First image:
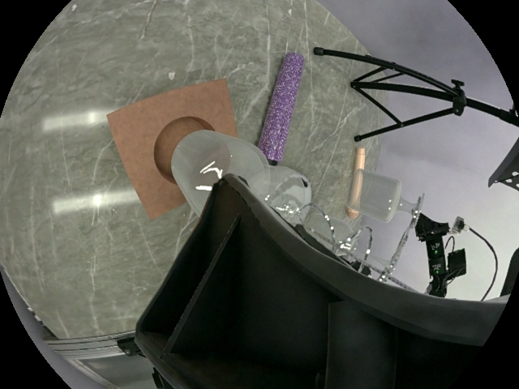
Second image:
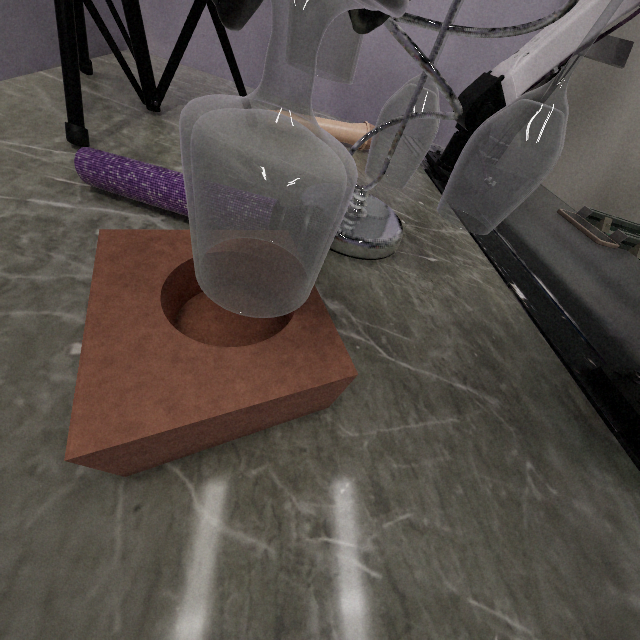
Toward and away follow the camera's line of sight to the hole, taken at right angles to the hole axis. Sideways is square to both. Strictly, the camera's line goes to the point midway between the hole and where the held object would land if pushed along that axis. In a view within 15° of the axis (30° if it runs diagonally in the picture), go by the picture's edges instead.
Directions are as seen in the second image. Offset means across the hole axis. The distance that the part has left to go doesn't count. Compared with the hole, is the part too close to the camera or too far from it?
Too far
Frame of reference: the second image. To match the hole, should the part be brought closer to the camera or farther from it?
Closer
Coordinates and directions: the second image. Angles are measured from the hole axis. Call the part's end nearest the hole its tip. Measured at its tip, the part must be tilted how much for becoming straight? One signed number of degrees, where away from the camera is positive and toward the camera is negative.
-2°
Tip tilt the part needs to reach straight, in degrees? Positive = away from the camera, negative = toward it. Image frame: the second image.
-2°
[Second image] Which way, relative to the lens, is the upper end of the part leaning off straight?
Toward the lens
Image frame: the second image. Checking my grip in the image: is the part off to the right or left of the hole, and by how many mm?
Right, 12.8 mm
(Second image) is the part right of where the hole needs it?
yes
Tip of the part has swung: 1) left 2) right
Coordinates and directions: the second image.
1
